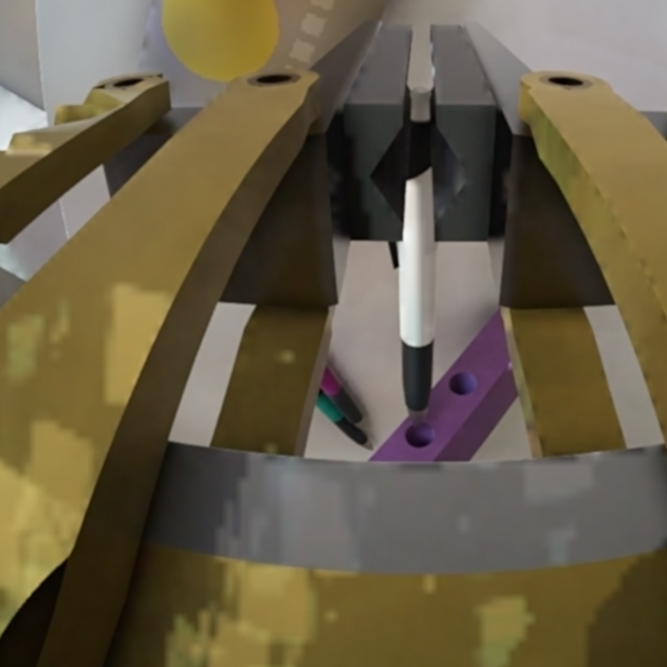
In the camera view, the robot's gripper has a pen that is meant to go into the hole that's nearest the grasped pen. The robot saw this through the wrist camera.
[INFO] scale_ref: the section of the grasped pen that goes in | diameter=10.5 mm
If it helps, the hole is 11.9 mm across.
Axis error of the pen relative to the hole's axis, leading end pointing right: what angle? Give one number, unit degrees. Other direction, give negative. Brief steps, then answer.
Leading end at (417, 427)
50 mm back along its center line: (417, 344)
If it were straight, that would be at (399, 357)
The difference has a component of 21.4 px right
At about 3.05 px/mm, that's 21.4 / 3.05 = 7.0 mm
Its rear end leans asin(7.0 / 50) = 8° that way, so its leading end points left
=> -8
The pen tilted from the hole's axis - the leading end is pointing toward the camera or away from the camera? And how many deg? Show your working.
Leading end at (417, 427)
50 mm back along its center line: (417, 344)
If it were straight, that would be at (399, 357)
The difference has a component of 9.8 px away from the camera
At about 2.42 px/mm, that's 9.8 / 2.42 = 4.0 mm
Its rear end leans asin(4.0 / 50) = 5° that way, so its leading end points toward the camera
=> Toward, 5°
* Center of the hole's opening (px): (419, 435)
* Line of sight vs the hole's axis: 27°
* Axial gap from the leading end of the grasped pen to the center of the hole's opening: 7.0 mm
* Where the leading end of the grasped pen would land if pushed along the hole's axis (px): (419, 434)
